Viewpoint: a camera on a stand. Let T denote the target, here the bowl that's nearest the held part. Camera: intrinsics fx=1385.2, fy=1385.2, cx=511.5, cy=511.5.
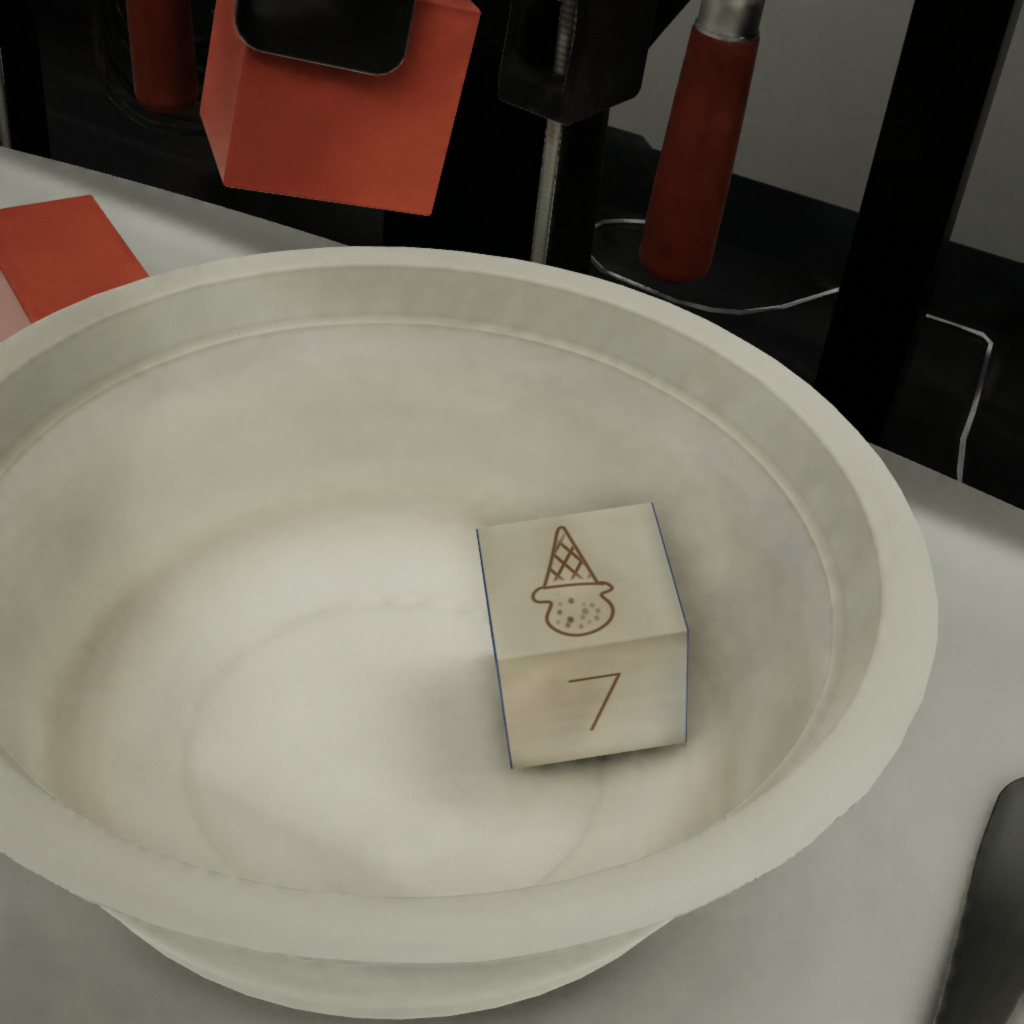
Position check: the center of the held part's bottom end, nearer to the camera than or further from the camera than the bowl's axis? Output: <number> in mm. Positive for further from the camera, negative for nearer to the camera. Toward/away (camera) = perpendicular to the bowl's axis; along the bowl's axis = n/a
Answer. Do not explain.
30.1

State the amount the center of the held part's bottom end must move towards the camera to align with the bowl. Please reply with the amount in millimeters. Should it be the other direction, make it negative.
30.1

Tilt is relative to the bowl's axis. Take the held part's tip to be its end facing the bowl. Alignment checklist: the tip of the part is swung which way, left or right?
left

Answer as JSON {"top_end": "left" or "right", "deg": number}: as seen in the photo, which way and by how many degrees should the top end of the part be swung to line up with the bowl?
{"top_end": "left", "deg": 11}

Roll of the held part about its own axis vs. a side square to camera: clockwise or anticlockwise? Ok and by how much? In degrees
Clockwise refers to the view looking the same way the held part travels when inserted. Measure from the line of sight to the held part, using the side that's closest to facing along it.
anticlockwise, 14°

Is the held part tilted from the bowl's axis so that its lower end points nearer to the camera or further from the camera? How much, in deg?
nearer, 7°
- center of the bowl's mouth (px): (408, 497)
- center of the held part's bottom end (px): (311, 164)
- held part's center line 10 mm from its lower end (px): (325, 98)
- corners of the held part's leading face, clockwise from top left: (197, 114), (387, 145), (432, 217), (223, 187)
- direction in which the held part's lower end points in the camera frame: [-0.26, 0.82, 0.50]
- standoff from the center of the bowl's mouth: 38.1 mm
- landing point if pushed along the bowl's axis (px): (313, 381)
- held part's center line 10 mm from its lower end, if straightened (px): (311, 99)
